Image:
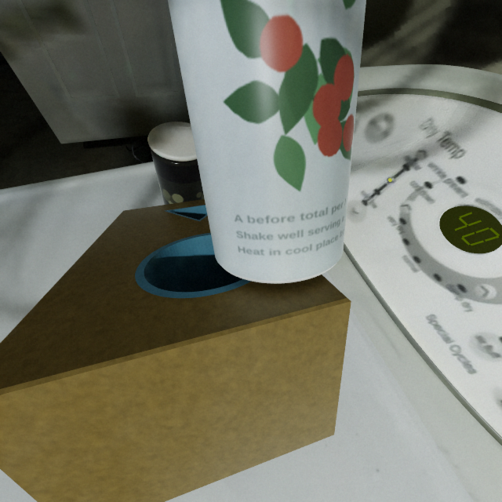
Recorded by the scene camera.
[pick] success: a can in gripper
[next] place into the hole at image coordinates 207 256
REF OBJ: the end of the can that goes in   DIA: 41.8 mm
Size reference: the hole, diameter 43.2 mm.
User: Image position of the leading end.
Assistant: [276, 251]
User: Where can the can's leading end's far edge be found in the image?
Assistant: [267, 230]
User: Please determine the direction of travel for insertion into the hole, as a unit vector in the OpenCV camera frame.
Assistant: [0.09, 0.90, 0.43]
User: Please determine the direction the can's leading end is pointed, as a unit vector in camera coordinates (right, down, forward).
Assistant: [0.08, 0.90, 0.44]
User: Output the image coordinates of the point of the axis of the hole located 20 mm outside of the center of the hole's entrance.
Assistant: [197, 201]
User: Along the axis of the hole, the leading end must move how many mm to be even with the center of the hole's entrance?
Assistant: 1.9 mm
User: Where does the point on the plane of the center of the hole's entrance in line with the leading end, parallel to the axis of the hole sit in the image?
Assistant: [277, 256]
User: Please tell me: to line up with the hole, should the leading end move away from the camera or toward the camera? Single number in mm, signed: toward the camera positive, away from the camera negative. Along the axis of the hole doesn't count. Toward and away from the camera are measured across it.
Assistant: -6.5
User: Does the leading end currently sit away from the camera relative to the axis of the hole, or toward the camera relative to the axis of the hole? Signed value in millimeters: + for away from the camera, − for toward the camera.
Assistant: -6.5
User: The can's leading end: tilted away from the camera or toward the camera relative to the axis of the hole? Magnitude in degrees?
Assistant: away, 1 degree
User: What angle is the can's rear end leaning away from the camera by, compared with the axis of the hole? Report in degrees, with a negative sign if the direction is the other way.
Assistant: -1
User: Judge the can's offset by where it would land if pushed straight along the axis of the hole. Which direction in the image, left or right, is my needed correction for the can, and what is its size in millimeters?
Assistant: Left, 24.1 mm
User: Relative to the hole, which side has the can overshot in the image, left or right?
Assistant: Right
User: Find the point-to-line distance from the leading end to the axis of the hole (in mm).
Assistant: 24.9 mm
